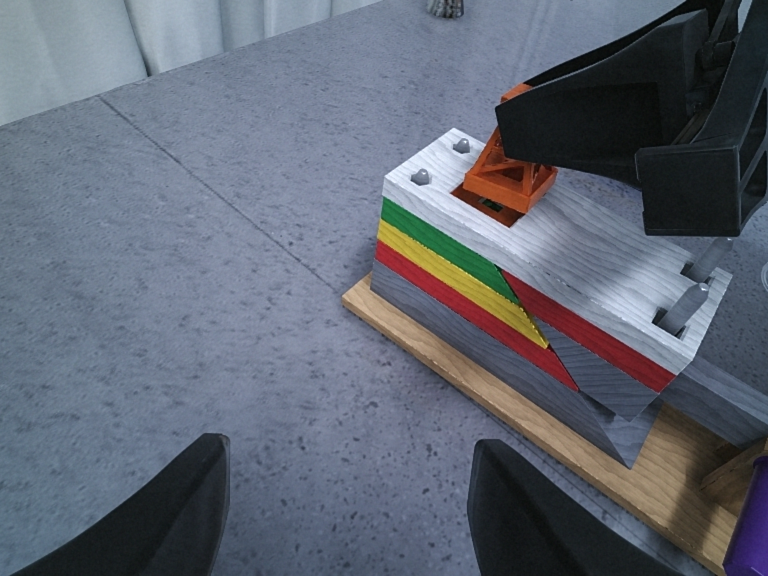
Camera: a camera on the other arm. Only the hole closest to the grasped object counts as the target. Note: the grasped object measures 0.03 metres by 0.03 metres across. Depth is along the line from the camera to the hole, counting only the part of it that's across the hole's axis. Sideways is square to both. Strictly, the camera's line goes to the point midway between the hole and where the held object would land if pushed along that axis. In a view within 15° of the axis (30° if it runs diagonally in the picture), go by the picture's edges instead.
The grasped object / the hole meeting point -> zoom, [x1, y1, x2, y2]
[380, 110, 590, 320]
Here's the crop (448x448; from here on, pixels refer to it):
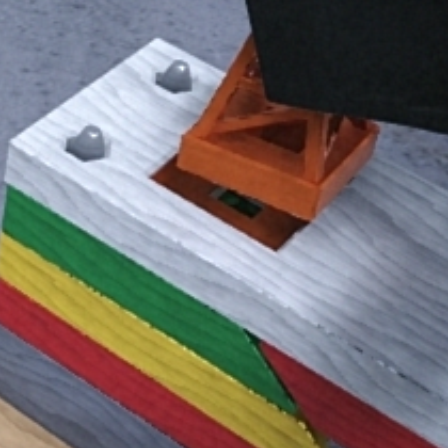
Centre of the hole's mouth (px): x=249, y=176
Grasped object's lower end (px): x=274, y=164
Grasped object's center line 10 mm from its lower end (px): x=284, y=121
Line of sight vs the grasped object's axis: 59 degrees
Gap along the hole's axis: 5 mm
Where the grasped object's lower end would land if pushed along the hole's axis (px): x=267, y=181

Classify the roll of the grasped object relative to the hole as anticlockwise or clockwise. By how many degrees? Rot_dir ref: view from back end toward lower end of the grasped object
2 degrees anticlockwise

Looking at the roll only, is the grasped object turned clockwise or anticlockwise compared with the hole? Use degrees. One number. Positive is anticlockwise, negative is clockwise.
2

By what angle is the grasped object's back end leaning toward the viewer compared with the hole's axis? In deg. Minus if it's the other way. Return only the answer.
-5

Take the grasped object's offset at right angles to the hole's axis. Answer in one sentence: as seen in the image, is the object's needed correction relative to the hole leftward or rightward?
Its needed correction is leftward.

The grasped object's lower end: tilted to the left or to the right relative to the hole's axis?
Right

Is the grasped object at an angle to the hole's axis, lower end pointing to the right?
Yes

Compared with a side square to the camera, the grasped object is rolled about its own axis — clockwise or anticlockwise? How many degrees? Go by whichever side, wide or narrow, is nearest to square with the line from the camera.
19 degrees clockwise
